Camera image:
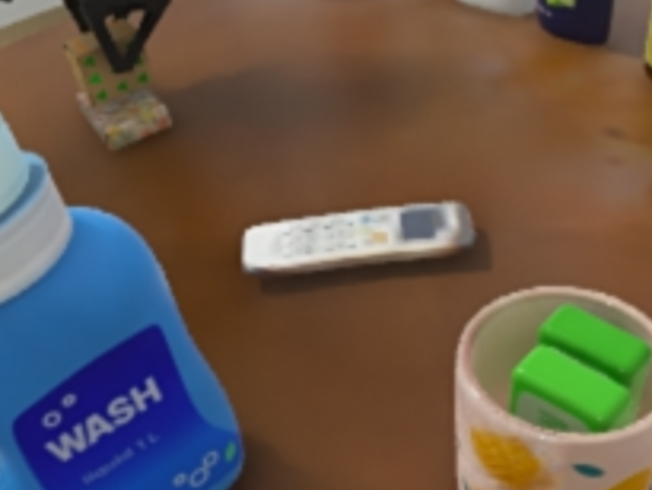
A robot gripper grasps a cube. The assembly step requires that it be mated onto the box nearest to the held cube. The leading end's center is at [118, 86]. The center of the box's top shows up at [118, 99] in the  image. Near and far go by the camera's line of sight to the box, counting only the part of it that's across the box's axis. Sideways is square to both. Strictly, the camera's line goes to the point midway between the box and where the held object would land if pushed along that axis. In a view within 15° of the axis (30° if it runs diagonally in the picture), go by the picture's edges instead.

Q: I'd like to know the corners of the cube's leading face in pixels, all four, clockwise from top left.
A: [81, 91], [139, 66], [156, 82], [95, 108]
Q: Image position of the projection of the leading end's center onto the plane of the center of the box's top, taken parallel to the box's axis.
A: [119, 91]
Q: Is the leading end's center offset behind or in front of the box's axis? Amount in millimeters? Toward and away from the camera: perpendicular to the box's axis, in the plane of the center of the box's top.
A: Hard to tell from this view: probably between 5 mm behind and 34 mm behind. I'd look again from closer, or from another side.
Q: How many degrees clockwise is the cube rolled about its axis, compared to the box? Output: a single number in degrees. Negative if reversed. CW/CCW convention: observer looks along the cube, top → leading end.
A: 0
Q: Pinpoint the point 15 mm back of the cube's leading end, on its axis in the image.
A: [113, 73]
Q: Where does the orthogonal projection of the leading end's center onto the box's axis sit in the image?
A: [116, 94]
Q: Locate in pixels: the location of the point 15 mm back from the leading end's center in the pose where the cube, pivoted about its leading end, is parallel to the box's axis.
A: [113, 73]
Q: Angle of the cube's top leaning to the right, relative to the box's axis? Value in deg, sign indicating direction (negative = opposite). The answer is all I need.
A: 0
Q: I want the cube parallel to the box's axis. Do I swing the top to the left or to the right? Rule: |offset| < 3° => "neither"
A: neither
